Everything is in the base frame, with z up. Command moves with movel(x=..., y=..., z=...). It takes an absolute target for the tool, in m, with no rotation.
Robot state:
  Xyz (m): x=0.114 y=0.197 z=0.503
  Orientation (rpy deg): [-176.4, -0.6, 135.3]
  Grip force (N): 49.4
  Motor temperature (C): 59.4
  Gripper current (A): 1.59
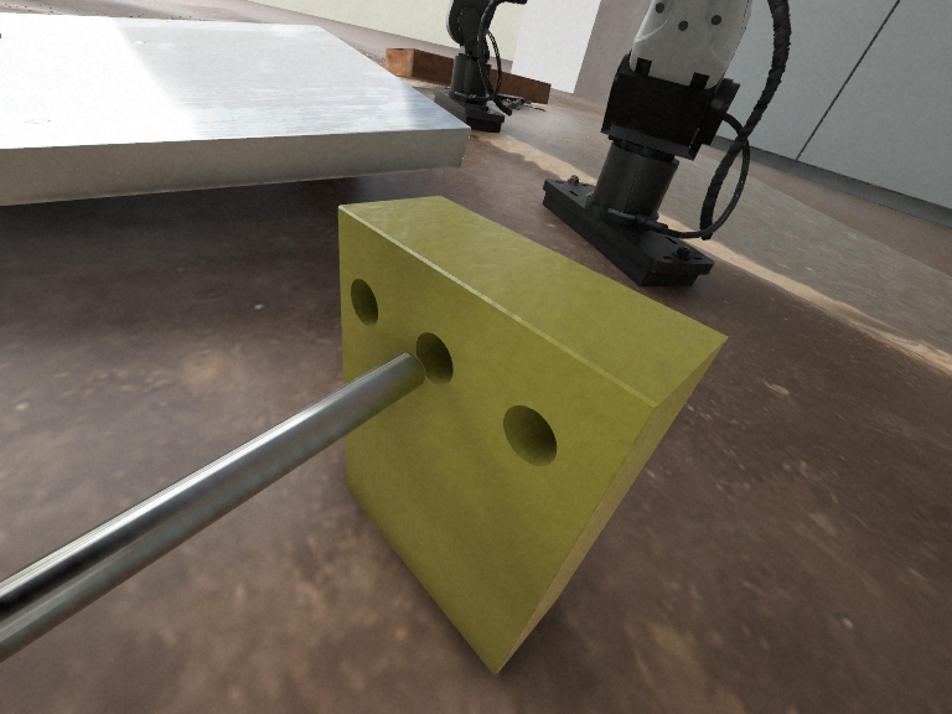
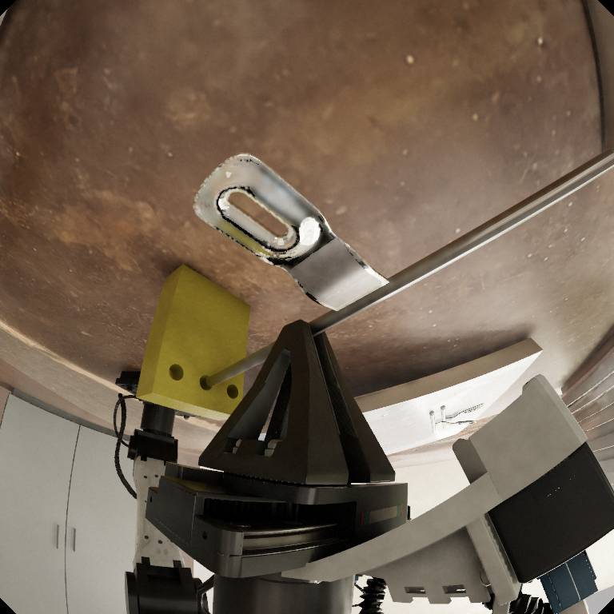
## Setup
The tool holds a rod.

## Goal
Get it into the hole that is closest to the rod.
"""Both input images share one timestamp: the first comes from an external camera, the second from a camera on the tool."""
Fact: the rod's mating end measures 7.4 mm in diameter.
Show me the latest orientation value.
[-176.4, -0.6, 135.3]

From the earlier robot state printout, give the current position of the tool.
x=0.114 y=0.197 z=0.503

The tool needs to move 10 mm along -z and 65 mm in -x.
movel(x=0.049, y=0.197, z=0.493)
